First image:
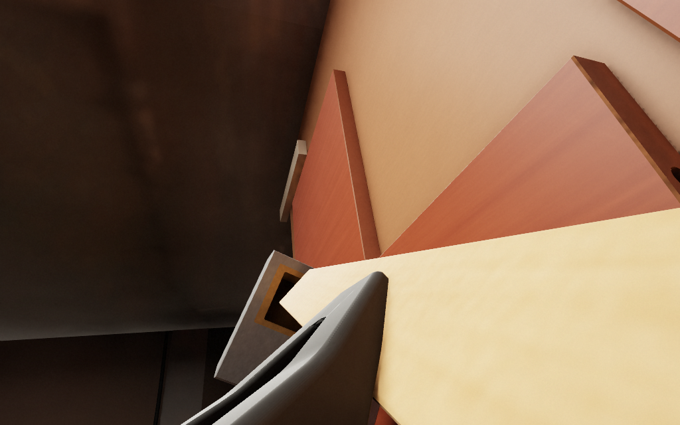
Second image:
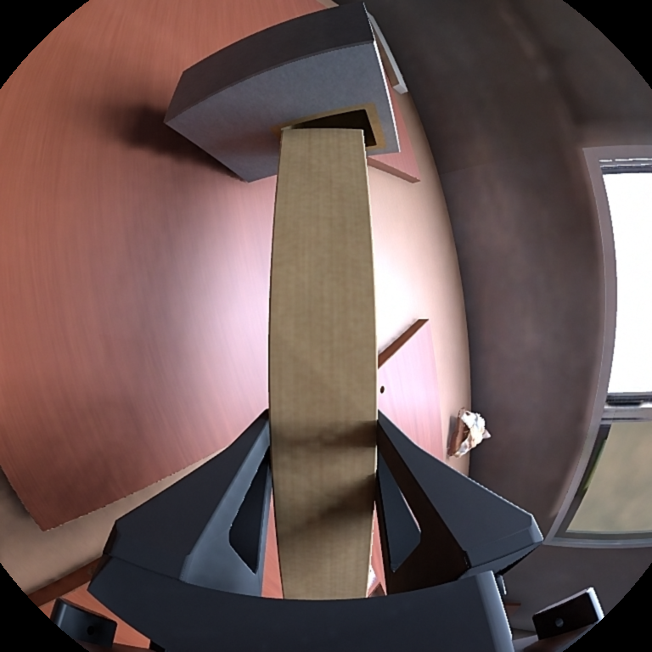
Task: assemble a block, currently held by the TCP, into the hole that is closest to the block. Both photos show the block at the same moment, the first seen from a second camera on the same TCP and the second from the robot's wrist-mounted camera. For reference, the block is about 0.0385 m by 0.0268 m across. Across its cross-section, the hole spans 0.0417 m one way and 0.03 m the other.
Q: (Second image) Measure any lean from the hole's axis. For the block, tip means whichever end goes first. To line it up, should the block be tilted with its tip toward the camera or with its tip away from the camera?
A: Tilt it 6° with its tip toward the camera.
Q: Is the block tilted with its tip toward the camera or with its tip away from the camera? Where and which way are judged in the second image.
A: It's tilted 6° with its tip away from the camera.
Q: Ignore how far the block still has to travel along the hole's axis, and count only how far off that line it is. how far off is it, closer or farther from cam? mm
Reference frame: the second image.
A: farther, 4 mm
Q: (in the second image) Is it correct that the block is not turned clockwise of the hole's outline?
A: No
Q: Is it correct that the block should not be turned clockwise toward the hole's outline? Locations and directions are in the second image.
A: Yes
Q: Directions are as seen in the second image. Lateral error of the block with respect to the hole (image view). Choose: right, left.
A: Left
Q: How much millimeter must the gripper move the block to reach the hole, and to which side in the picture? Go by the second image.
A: 5 mm to the right
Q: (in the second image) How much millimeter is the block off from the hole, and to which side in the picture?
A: 5 mm to the left
